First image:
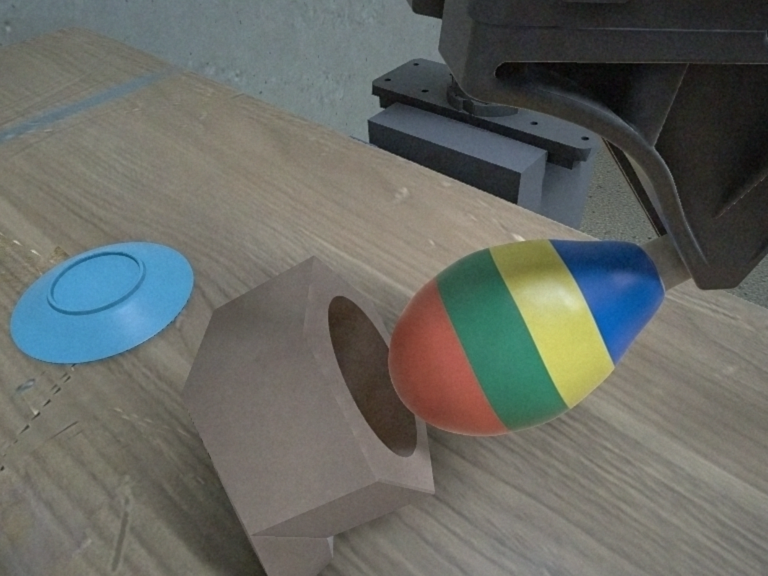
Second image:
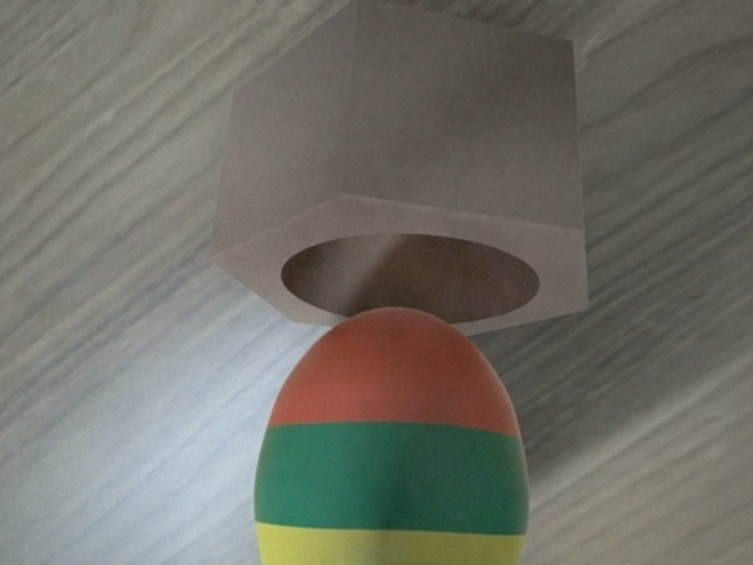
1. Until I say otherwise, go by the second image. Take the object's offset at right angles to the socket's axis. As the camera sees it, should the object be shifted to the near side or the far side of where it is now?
the near side
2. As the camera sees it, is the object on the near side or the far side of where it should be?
the far side
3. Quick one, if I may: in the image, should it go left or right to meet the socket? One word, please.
right
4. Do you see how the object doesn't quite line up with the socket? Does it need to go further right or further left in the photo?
It needs to go further right.
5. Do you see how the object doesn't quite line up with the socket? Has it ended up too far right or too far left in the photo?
It's ended up too far left.
